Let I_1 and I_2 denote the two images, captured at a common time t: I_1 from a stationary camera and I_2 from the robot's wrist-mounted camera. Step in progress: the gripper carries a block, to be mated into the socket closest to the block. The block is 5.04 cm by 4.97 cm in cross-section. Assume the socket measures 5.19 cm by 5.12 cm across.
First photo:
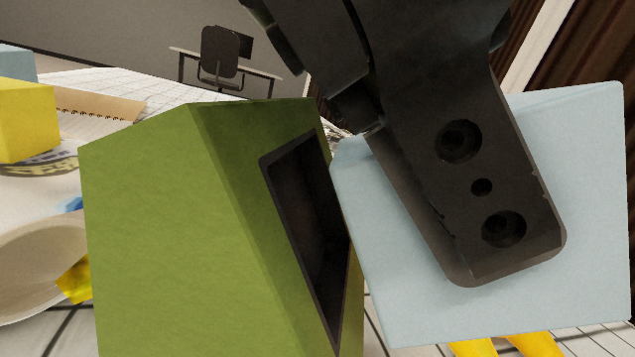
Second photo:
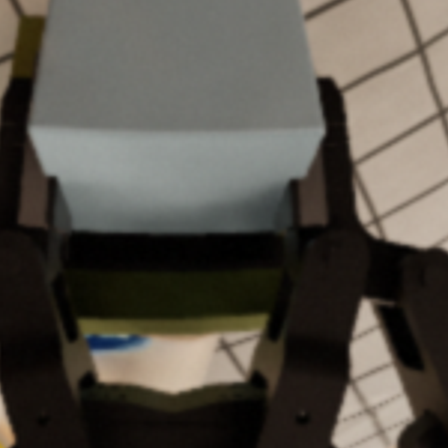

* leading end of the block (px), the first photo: (357, 221)
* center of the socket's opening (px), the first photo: (323, 217)
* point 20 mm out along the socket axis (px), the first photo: (384, 205)
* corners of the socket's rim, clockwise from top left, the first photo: (265, 167), (315, 132), (350, 240), (336, 349)
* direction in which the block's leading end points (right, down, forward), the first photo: [-0.94, 0.27, 0.20]
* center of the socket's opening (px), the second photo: (167, 172)
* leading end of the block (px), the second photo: (172, 143)
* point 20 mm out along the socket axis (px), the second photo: (174, 137)
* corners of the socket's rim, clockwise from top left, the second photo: (74, 89), (252, 91), (276, 259), (64, 262)
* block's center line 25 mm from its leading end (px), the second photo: (173, 91)
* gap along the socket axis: 10.6 mm
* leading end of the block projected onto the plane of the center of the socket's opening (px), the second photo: (169, 161)
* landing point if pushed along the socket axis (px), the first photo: (326, 227)
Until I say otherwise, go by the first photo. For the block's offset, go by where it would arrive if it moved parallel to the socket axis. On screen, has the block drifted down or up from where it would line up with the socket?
Down
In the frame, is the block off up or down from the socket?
down
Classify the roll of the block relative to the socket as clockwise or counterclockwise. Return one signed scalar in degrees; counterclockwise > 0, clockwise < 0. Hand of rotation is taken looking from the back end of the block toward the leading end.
-2
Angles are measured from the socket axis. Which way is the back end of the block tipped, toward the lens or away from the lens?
Away from the lens
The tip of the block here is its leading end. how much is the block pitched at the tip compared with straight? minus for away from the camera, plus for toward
+4°
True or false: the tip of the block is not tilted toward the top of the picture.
True
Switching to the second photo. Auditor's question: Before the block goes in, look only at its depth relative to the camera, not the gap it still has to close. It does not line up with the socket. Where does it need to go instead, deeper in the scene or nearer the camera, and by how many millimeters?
Nearer the camera, 3.4 mm
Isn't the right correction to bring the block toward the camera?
Yes
